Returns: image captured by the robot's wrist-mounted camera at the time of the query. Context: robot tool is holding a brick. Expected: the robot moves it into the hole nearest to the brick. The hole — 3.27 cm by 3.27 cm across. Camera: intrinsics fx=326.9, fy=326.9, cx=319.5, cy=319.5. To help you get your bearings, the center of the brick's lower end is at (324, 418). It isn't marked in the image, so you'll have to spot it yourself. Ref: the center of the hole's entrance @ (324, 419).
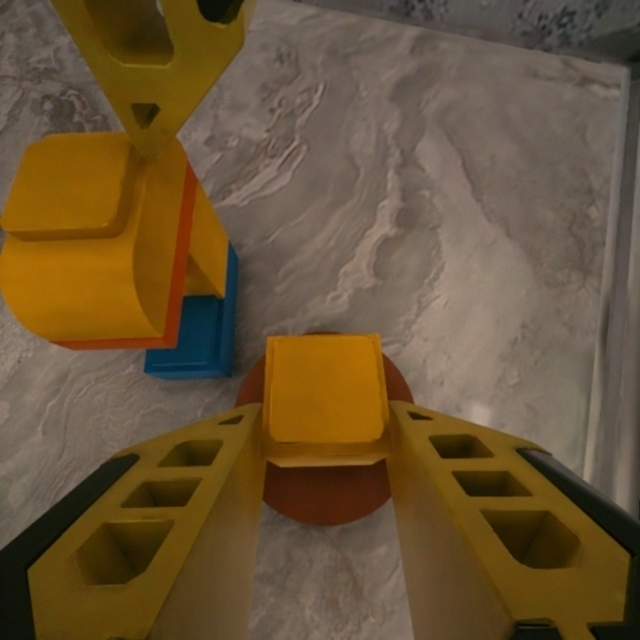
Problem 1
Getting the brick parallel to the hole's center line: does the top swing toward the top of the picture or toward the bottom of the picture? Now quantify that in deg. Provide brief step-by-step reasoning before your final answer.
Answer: Bottom at (324, 418)
30 mm back along its center line: (325, 398)
If it were straight, that would be at (323, 412)
The difference has a component of 14.3 px toward the top of the picture
At about 3.69 px/mm, that's 14.3 / 3.69 = 3.9 mm
Its top leans asin(3.9 / 30) = 7° that way, so its bottom points toward the bottom of the picture
Answer: 7° down
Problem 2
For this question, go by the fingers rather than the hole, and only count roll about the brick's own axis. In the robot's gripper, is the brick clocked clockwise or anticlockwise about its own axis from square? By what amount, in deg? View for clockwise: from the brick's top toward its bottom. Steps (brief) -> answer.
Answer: Across its bottom, its midline runs from (281, 419) to (368, 416)
Square in the fingers, that would run from (281, 418) to (368, 417)
So it's rolled about 1° anticlockwise
Answer: 1° anticlockwise
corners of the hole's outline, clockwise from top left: (281, 377), (364, 374), (371, 464), (281, 468)
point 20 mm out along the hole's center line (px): (323, 416)
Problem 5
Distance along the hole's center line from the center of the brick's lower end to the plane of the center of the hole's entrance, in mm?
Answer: Hard to tell from nearly end-on: about 0 to 8 mm. A look from the side would settle it.
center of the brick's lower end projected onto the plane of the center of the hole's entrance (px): (324, 418)
